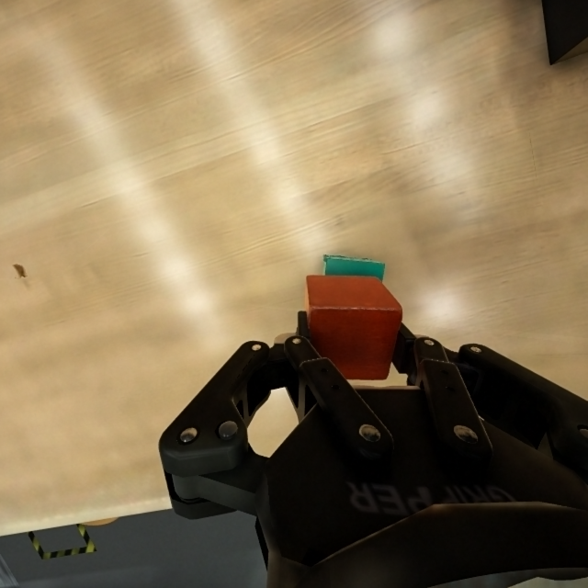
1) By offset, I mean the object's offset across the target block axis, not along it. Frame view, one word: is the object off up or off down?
down

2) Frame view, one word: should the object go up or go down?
up

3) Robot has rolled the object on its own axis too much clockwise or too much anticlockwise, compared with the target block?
anticlockwise

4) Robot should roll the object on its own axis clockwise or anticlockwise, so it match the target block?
clockwise

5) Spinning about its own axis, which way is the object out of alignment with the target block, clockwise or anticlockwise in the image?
It's out anticlockwise.

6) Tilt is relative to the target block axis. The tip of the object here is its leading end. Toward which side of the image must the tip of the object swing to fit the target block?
Right

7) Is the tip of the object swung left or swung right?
It's swung left.

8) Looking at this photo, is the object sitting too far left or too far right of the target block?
It's sitting too far left.

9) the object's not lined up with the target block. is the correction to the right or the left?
to the right

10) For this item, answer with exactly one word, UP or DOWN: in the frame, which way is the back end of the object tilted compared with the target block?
DOWN

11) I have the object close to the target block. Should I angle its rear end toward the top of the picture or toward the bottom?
Top

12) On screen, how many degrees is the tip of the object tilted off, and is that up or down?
14°, up
